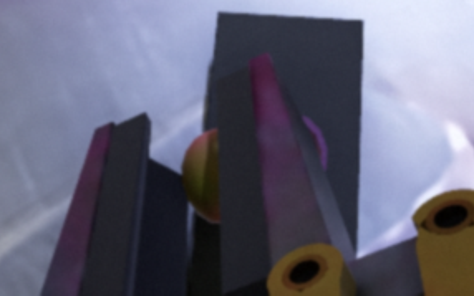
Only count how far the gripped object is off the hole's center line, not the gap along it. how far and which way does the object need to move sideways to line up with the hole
13 mm right
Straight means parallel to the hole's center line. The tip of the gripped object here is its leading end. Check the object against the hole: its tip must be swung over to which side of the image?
Left
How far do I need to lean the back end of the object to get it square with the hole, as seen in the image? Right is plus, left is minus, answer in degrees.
5°
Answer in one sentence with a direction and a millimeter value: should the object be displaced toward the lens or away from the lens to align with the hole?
It should be displaced 8 mm away from the lens.
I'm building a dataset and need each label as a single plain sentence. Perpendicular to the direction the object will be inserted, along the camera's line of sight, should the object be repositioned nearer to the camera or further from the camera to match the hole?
It should be repositioned further from the camera.
